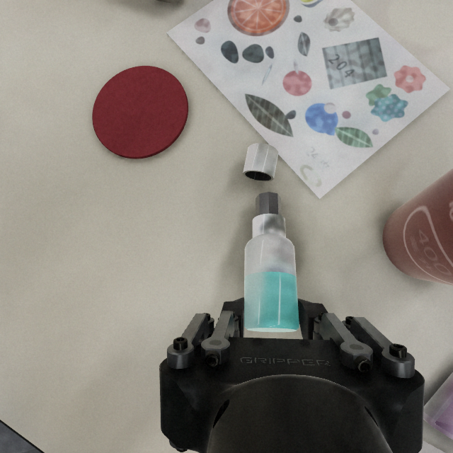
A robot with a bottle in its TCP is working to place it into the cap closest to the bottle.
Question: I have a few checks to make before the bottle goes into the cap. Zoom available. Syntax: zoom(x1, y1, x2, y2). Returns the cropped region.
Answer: zoom(210, 150, 350, 290)
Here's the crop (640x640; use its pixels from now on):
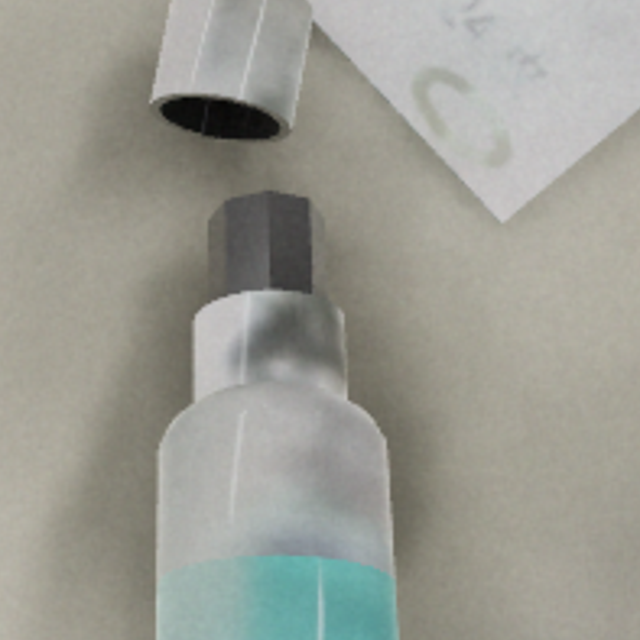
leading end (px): (265,219)
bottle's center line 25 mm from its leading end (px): (269,350)

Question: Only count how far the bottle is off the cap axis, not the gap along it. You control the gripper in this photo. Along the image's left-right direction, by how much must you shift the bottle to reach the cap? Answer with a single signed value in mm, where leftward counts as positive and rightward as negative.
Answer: +11.0 mm

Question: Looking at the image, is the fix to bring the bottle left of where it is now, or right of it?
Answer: The fix is to bring it left.
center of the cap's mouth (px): (220,119)
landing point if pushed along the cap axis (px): (281,134)
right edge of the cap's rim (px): (281,129)

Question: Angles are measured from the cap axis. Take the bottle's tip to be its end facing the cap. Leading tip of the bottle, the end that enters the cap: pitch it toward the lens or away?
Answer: Toward the lens

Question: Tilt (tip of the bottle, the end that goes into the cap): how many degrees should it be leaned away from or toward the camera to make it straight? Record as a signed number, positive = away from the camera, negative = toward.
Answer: -15°
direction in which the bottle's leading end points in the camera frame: [0.03, -0.92, 0.40]
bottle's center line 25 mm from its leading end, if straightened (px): (239,358)

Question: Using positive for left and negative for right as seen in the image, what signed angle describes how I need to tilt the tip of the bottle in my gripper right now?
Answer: -10°

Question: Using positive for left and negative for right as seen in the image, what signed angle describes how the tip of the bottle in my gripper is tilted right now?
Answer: 10°
